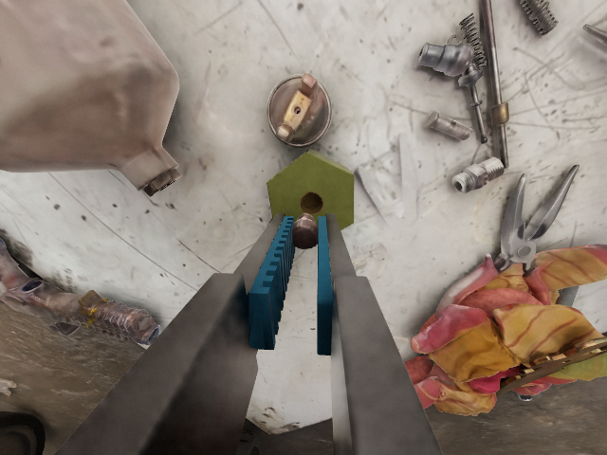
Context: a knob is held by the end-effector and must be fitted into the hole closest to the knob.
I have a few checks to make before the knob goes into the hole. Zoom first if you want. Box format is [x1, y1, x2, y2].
[230, 170, 330, 270]
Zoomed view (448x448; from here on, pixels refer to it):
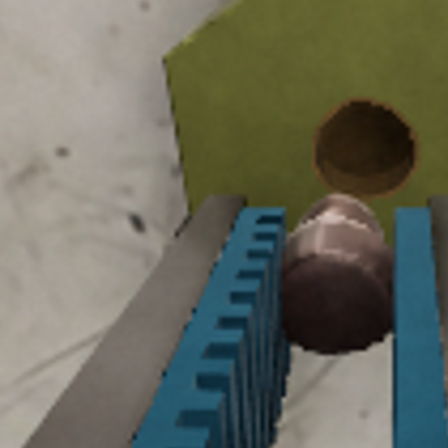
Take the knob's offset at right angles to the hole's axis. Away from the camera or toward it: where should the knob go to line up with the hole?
Away from it
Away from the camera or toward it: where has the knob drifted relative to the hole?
Toward it
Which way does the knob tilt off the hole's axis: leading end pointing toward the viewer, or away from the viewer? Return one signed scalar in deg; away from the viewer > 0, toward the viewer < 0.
-9
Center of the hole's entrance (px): (364, 150)
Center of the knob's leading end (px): (340, 224)
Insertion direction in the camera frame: [0.07, -0.41, 0.91]
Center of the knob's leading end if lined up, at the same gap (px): (354, 241)
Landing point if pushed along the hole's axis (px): (353, 137)
